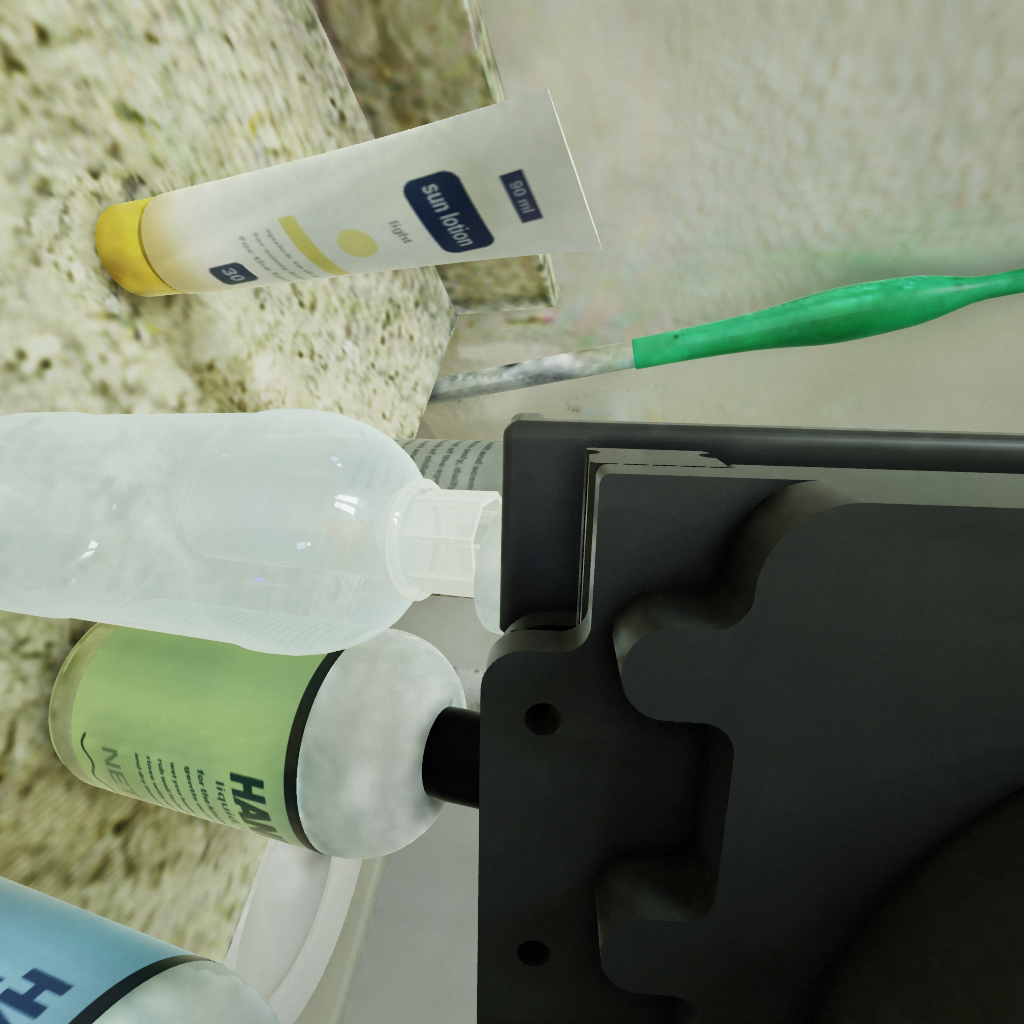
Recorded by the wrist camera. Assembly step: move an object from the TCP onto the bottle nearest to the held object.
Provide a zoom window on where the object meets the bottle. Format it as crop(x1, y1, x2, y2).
crop(370, 440, 620, 690)
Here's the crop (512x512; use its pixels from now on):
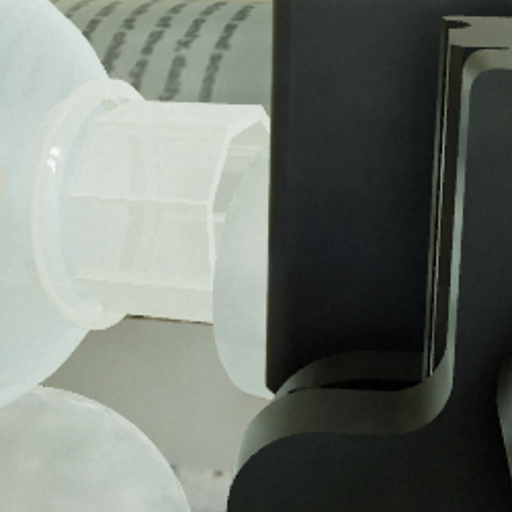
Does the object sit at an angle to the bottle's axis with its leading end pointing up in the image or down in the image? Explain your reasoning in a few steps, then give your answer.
Leading end at (284, 258)
10 mm back along its center line: (370, 276)
If it were straight, that would be at (375, 265)
The difference has a component of 10.7 px down in the image
At about 9.86 px/mm, that's 10.7 / 9.86 = 1.1 mm
Its back end leans asin(1.1 / 10) = 6° that way, so its leading end points up in the image
So: Up
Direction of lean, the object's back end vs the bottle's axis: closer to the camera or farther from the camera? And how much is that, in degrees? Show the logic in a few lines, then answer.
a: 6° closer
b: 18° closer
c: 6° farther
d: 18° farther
Leading end at (284, 258)
10 mm back along its center line: (370, 276)
If it were straight, that would be at (375, 265)
The difference has a component of 3.3 px closer to the camera
At about 2.88 px/mm, that's 3.3 / 2.88 = 1.1 mm
Its back end leans asin(1.1 / 10) = 6° that way, so its leading end points farther from the camera
So: a
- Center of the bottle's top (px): (251, 214)
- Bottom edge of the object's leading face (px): (261, 394)
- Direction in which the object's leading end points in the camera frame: [-0.87, -0.14, 0.47]
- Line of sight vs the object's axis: 63°
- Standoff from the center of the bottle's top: 4.4 mm
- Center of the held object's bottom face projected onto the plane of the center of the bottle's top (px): (246, 255)
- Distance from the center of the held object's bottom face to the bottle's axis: 4.4 mm
